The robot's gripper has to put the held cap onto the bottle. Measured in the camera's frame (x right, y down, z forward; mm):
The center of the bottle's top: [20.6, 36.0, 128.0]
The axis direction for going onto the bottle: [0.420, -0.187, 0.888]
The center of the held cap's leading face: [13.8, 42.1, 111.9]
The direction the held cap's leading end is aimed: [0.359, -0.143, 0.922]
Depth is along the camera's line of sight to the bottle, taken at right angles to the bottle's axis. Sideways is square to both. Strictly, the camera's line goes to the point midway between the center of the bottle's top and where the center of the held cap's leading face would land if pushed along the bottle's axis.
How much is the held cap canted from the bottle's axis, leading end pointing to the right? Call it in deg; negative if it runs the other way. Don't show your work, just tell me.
-2
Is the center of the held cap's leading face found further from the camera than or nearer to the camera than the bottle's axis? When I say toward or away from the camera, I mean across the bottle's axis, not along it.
Further
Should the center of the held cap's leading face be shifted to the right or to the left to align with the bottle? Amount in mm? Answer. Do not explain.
Left, 2 mm
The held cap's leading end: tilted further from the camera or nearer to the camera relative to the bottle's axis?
Further
